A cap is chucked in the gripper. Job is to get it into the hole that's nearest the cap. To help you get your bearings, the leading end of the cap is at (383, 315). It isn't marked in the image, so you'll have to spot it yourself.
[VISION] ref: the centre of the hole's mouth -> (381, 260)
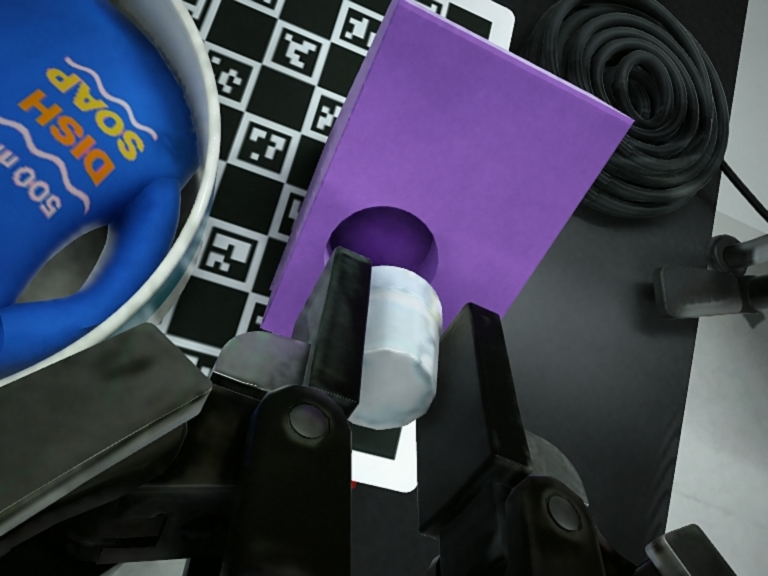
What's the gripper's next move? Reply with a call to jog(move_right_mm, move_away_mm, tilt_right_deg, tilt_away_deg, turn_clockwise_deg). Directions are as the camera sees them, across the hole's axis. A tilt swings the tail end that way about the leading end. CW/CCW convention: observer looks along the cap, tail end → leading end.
jog(-0.2, -3.5, 1, -1, 0)

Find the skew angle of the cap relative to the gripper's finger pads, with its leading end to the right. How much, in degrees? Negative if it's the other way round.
+1

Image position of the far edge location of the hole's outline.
(382, 309)

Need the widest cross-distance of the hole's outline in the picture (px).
114 px

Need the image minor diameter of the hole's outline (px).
103 px

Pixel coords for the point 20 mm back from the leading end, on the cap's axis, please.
(382, 377)

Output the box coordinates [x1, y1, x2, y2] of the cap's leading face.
[324, 263, 442, 362]

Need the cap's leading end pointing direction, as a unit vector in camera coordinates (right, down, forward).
[0.00, -0.51, 0.86]

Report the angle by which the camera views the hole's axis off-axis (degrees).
27°

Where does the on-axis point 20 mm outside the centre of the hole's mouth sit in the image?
(381, 304)

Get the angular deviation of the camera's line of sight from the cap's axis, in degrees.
34°

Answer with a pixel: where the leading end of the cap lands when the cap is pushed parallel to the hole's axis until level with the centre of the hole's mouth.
(382, 273)

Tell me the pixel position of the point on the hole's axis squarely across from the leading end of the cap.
(381, 301)

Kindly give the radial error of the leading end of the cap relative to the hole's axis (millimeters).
3.5 mm
